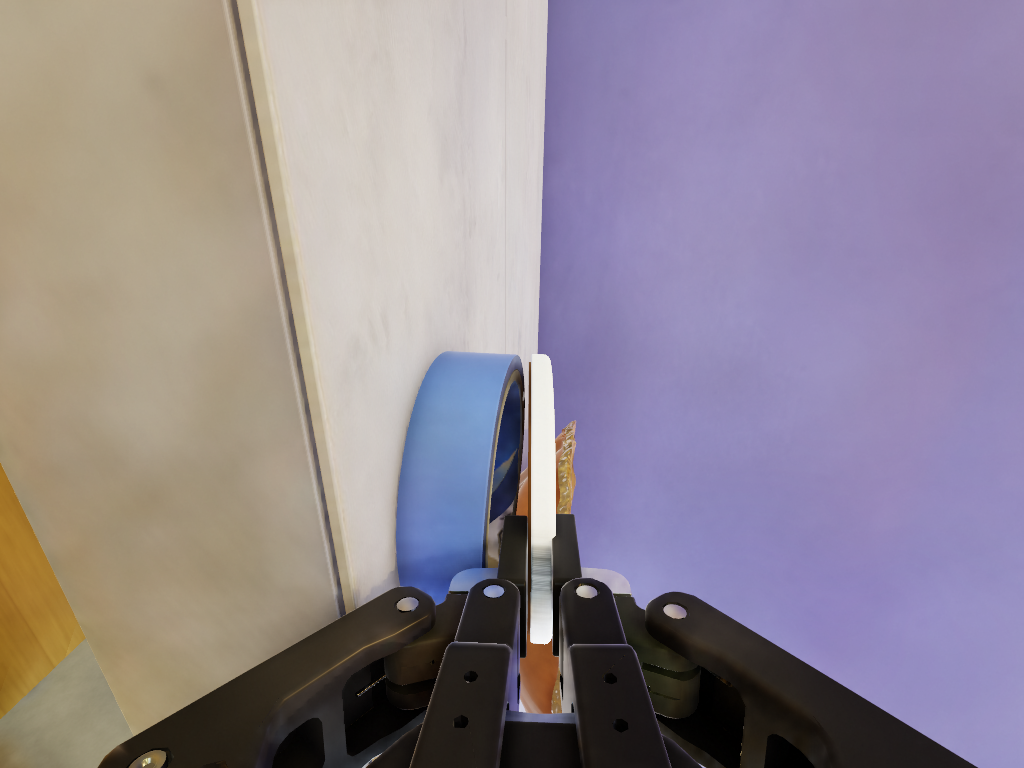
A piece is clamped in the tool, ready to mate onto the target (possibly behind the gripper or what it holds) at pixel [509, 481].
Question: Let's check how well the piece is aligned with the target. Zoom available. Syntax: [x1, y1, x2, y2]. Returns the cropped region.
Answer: [260, 170, 790, 700]
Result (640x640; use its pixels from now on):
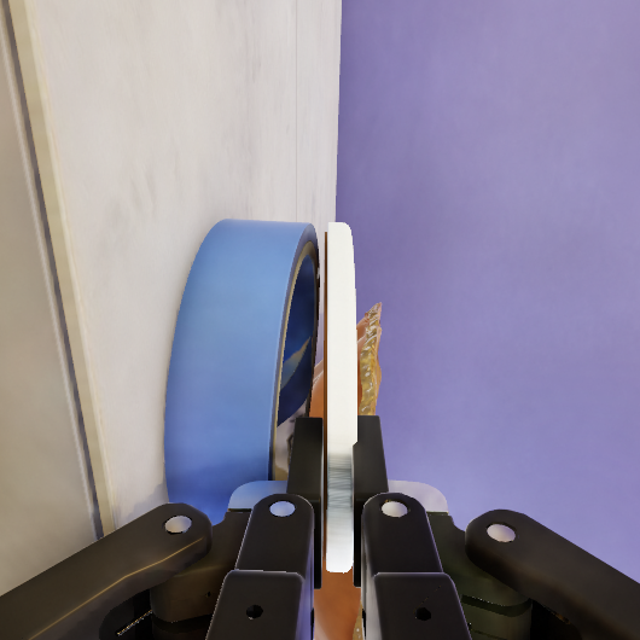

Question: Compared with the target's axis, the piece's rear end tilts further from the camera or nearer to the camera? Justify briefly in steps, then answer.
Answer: If it were straight, the piece would be seen about 85° from end-on
It's seen about 90° from end-on
Its rear end leans 90 - 85 = 5° further from the camera, so its leading end points nearer to the camera
So: further

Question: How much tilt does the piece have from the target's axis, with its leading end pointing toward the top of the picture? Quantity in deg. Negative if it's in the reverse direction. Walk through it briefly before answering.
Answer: Leading end at [324, 387]
10 mm back along its center line: [355, 387]
If it were straight, that would be at [355, 390]
The difference has a component of 2.7 px toward the top of the picture
At about 3.25 px/mm, that's 2.7 / 3.25 = 0.8 mm
Its rear end leans asin(0.8 / 10) = 5° that way, so its leading end points toward the bottom of the picture
So: -5
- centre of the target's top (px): [300, 375]
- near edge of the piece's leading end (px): [323, 387]
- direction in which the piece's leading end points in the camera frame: [-1.00, 0.00, 0.03]
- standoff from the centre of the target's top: 6.6 mm
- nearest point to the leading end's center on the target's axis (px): [322, 377]
